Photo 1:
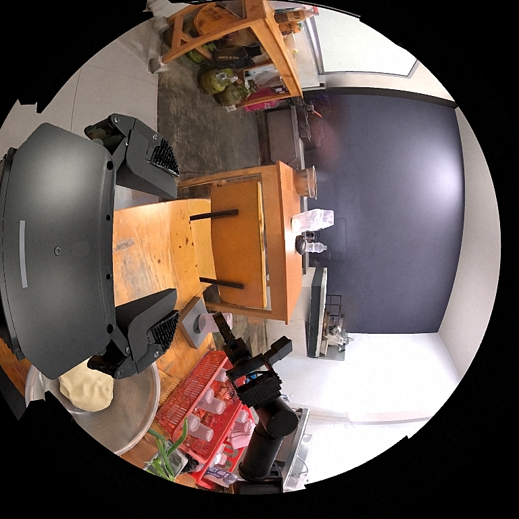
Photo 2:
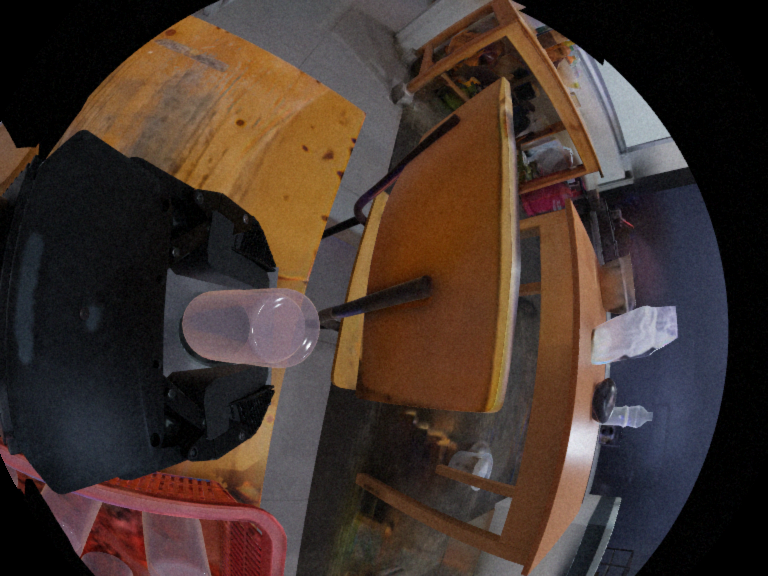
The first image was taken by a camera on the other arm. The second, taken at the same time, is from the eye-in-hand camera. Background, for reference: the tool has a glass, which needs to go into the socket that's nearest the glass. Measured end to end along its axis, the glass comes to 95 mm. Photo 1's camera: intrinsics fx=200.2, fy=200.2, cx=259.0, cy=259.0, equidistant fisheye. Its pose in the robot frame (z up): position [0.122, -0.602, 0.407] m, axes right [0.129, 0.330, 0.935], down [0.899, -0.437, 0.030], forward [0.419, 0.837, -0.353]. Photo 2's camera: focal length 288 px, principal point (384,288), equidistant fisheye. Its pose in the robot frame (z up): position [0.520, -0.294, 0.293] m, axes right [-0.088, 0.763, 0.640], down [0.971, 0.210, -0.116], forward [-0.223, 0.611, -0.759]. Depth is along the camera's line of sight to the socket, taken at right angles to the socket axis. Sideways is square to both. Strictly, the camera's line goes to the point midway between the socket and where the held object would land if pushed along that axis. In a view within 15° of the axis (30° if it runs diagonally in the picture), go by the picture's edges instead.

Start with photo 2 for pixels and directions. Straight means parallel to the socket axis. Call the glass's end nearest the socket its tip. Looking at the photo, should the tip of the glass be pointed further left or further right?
It should be pointed further right.

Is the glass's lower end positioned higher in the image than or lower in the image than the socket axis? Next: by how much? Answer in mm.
higher, 6.3 mm

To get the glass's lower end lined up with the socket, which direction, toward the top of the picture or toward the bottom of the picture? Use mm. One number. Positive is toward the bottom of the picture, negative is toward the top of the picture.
+6.3
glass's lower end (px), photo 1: (202,323)
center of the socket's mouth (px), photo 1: (199,324)
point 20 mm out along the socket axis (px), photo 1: (204,325)
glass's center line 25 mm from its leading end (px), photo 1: (209,323)
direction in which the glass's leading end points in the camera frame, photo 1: [-0.99, 0.14, 0.07]
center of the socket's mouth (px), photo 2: (216,333)
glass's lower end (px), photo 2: (218,325)
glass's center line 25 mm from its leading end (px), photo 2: (232,326)
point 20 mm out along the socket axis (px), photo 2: (219,333)

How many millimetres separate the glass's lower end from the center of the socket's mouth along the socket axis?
Hard to tell from this far: roughly 0 to 19 mm. A closer look would help.
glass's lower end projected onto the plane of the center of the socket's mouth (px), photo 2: (216,325)
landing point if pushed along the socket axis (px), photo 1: (199,322)

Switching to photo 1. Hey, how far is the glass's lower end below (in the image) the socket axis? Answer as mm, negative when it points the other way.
-3.5

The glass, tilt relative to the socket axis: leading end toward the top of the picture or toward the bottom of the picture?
down

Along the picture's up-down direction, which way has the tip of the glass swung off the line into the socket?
Downward
